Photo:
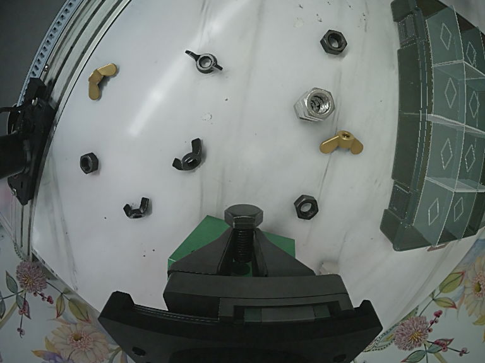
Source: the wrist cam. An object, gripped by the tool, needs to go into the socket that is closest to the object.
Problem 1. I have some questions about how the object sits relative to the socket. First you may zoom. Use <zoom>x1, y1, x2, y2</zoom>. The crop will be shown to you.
<zoom>180, 180, 300, 300</zoom>
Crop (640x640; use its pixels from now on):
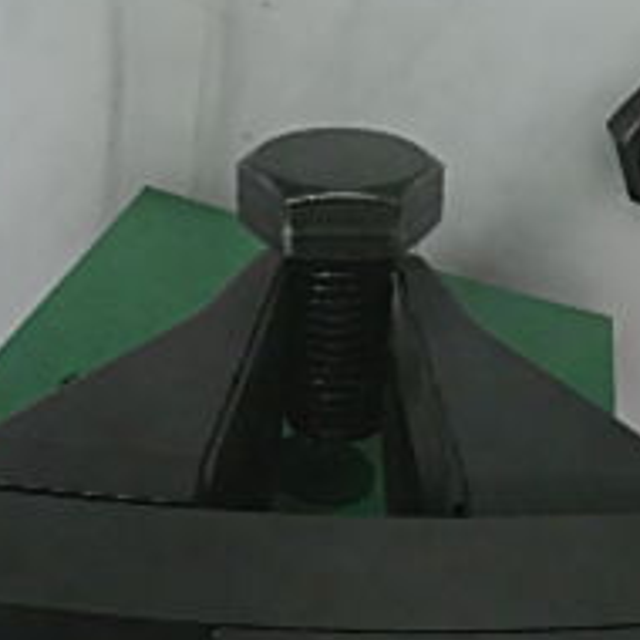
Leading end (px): [338, 418]
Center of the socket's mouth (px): [320, 469]
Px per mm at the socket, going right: 6.8
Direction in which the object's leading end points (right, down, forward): [-0.01, 0.97, 0.23]

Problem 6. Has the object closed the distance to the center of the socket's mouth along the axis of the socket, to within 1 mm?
No
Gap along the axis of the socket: 11.7 mm
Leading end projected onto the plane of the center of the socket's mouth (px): [321, 479]
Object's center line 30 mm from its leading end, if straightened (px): [387, 237]

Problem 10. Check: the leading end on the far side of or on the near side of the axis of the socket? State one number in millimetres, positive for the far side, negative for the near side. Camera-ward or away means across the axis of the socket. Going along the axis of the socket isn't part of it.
-2.3

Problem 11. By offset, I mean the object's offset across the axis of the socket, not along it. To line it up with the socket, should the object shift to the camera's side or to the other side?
the other side

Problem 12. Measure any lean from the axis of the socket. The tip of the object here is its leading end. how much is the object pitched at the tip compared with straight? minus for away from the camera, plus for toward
+2°

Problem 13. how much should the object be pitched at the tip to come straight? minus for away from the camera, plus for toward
-2°

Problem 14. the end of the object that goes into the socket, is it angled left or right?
right

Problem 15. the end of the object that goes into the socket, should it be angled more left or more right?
left
